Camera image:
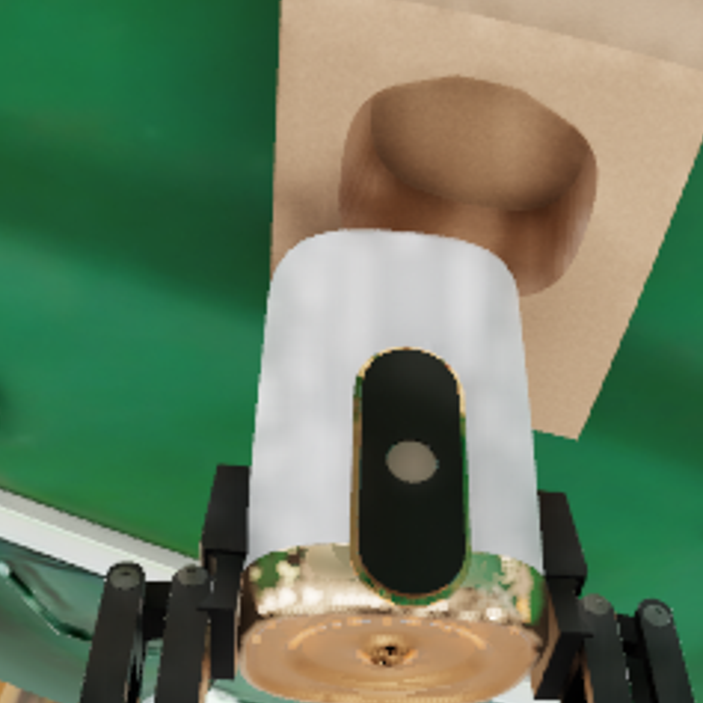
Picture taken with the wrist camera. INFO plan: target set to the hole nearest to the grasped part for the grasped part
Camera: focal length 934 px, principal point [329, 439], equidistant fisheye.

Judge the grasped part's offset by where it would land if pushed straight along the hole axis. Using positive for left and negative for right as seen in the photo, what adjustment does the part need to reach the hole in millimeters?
-9 mm
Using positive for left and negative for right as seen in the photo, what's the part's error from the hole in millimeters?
+9 mm
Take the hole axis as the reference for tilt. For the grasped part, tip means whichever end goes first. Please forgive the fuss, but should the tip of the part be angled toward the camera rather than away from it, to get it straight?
No
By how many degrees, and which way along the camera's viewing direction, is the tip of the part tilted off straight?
4° toward the camera
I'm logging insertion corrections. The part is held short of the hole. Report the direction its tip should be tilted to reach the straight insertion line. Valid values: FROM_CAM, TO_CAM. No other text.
FROM_CAM
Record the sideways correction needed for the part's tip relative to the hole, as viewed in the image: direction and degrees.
Right, 12°
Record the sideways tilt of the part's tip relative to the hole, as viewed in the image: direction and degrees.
Left, 12°
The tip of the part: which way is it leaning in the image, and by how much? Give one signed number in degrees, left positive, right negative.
12°
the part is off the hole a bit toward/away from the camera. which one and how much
away, 18 mm
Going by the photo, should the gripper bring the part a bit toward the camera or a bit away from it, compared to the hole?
A bit toward the camera, 18 mm.
